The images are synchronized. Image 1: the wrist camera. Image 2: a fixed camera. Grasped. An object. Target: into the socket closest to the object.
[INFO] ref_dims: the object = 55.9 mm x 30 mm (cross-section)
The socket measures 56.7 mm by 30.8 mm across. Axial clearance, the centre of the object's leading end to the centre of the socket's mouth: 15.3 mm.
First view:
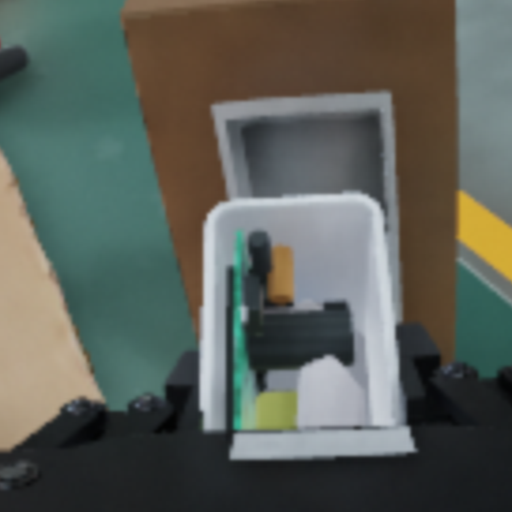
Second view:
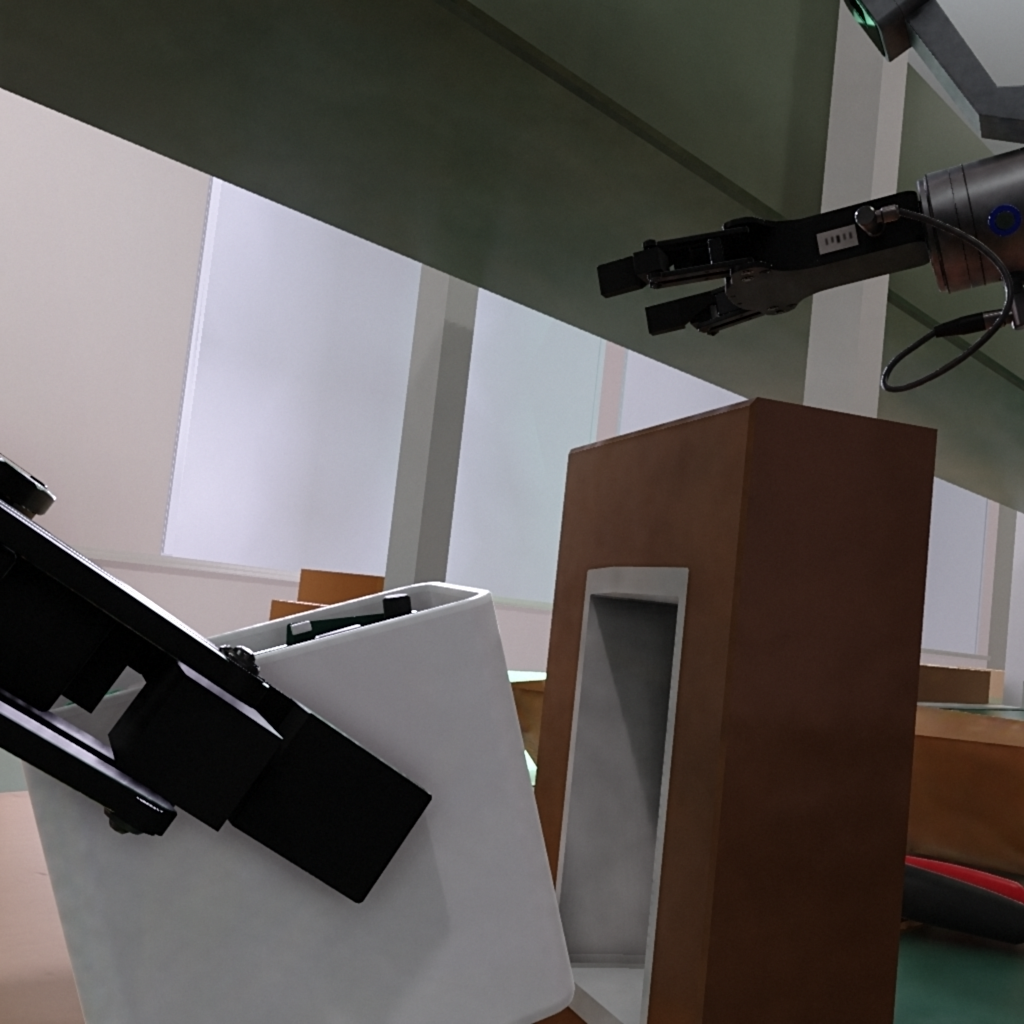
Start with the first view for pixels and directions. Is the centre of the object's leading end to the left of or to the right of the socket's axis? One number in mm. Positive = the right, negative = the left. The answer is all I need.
-2.7

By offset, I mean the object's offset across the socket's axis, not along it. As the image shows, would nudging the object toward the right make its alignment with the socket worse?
No

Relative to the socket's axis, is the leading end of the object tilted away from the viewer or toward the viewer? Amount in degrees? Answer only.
toward, 20°

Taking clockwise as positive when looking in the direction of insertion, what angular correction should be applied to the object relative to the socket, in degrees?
-3°
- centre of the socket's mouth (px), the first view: (315, 225)
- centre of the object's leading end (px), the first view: (300, 271)
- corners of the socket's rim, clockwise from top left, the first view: (224, 118), (381, 107), (392, 315), (261, 321)
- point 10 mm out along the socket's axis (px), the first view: (314, 256)
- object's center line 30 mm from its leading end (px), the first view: (305, 413)
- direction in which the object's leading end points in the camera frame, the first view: [-0.01, -0.76, 0.65]
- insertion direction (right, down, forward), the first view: [0.08, -0.49, 0.87]
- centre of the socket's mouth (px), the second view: (611, 791)
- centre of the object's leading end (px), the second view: (504, 777)
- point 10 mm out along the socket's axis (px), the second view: (546, 787)
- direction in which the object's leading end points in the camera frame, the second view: [0.91, -0.22, 0.36]
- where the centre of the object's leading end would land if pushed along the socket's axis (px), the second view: (605, 784)
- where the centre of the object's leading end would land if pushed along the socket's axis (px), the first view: (303, 224)

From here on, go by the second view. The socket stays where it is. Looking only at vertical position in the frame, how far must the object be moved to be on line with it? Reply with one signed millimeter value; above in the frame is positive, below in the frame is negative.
-1.0 mm

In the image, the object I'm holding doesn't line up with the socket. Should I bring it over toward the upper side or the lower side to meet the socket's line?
lower

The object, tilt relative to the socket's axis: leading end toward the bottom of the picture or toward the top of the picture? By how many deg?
up, 20°
